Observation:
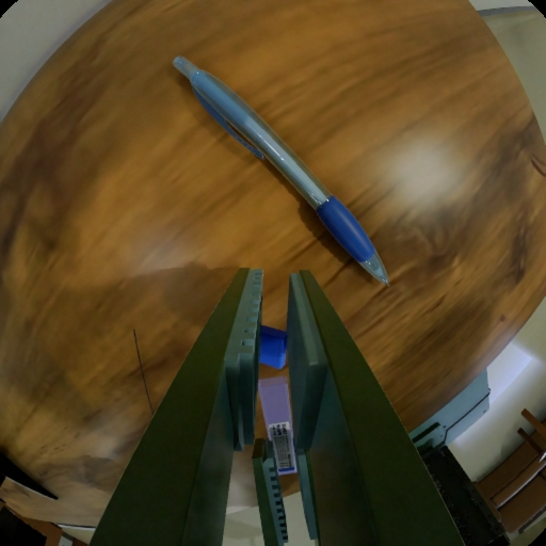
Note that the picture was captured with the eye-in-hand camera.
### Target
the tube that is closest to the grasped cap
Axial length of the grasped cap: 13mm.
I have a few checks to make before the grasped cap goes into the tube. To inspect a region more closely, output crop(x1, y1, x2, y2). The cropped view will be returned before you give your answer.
crop(220, 300, 330, 410)
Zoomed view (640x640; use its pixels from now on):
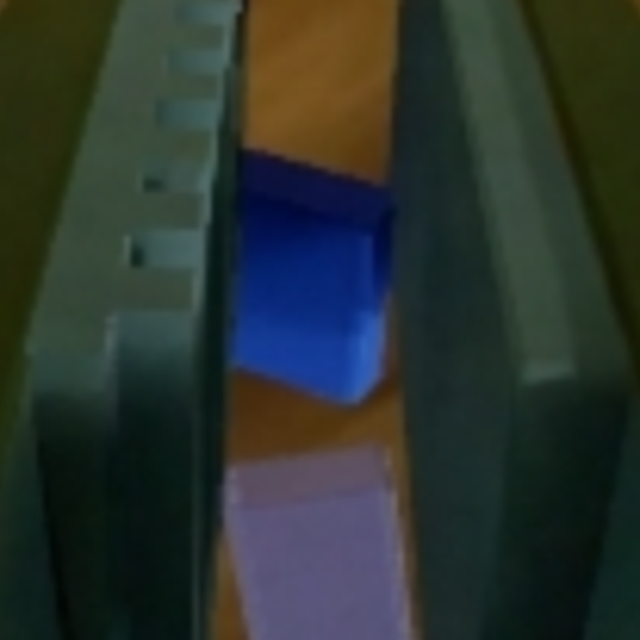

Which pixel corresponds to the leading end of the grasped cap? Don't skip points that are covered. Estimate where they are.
[298, 369]

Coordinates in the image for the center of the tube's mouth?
[305, 477]

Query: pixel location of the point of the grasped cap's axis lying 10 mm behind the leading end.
[303, 226]

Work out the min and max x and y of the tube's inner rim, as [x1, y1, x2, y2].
[227, 447, 386, 508]

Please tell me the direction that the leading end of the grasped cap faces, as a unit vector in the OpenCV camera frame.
[-0.03, 0.95, 0.30]

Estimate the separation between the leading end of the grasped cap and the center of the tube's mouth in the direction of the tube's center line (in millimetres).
8.7 mm

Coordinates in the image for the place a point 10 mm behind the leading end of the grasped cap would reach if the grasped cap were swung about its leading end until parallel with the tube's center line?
[277, 228]

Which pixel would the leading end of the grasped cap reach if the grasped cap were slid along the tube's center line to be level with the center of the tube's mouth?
[314, 476]

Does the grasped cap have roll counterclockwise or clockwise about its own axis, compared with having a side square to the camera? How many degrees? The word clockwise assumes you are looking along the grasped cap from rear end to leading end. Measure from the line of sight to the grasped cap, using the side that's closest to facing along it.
Clockwise, 27°

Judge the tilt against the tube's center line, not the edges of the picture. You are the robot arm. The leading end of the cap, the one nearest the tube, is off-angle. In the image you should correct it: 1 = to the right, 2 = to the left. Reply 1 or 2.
1

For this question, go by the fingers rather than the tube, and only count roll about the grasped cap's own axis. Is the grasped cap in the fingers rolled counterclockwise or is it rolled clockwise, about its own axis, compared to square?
Clockwise

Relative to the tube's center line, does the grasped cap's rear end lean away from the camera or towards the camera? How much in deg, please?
0°

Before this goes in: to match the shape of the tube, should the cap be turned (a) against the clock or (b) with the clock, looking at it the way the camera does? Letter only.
a

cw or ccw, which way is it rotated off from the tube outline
cw
